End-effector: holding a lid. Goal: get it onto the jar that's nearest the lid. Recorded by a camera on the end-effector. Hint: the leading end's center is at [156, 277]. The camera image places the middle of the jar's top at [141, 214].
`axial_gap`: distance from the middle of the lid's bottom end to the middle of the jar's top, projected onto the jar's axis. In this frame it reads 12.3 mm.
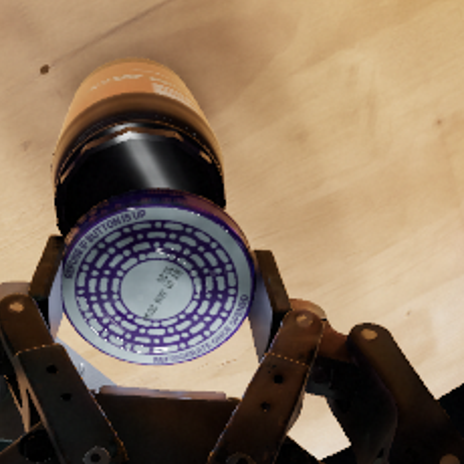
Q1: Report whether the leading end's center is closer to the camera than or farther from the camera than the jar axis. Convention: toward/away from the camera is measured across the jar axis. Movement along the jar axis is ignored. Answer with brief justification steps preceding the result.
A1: Leading end at [156, 277], jar at [141, 214]
Gap along the axis ≈ 12.3 mm
Pushed straight on, it lands at [154, 259]
Its miss has a component of 45.9 px farther from the camera
Scale that way ≈ 2.46 px/mm
Offset = 45.9 / 2.46 = 18.7 mm
So: Farther

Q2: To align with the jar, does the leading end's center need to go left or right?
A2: Left

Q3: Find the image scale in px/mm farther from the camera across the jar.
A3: 2.6

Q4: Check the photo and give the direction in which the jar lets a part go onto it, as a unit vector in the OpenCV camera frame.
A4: [-0.05, -0.38, 0.92]

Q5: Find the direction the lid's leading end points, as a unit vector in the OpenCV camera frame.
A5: [0.01, -0.36, 0.93]

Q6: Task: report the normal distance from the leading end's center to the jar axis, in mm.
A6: 18.9 mm
